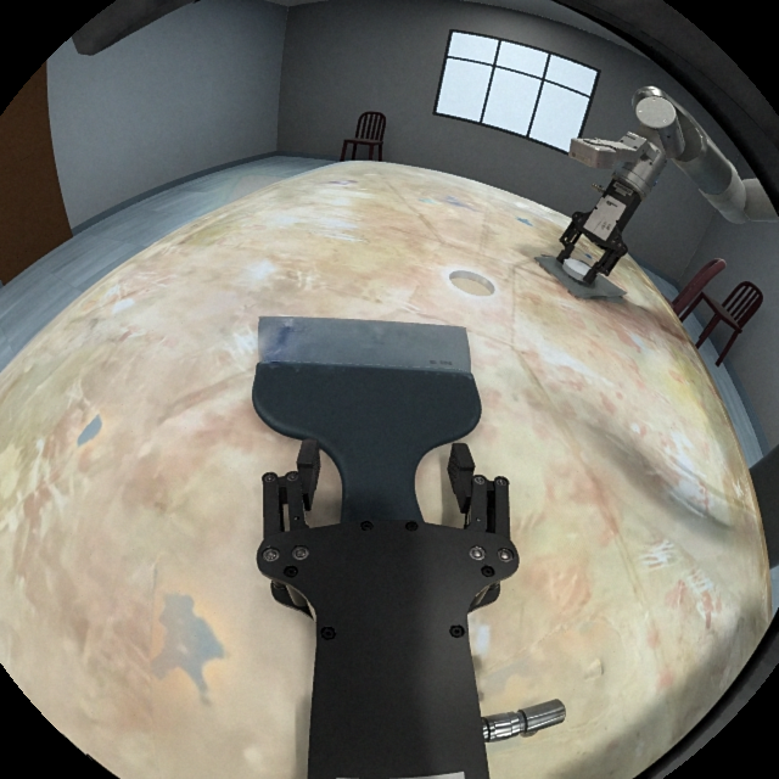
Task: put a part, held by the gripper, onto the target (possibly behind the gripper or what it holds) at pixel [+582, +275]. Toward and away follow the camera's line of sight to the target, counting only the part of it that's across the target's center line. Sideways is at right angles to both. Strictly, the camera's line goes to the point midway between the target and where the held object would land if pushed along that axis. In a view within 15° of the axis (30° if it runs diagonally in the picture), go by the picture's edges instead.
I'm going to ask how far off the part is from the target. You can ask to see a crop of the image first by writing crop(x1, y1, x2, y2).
crop(480, 180, 680, 380)
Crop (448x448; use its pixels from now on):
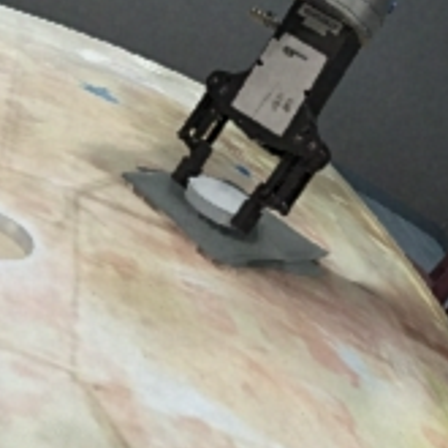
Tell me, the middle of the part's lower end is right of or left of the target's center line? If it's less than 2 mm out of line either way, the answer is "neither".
Left
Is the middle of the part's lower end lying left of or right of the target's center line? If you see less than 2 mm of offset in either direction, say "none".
Left
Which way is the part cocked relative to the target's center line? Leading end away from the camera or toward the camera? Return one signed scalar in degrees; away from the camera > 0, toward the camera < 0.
3
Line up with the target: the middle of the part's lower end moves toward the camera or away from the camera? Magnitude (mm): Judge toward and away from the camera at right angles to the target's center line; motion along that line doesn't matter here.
Unclear from this view: somewhere between 4.0 mm toward and 24.0 mm away. A closer look or another angle would help.
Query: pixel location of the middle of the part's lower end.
[219, 208]
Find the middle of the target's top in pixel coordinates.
[229, 213]
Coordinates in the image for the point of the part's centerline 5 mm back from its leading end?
[222, 202]
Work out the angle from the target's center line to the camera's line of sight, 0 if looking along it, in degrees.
73°
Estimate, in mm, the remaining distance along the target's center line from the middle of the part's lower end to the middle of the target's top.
4.3 mm
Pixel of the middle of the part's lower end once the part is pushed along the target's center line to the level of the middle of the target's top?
[216, 214]
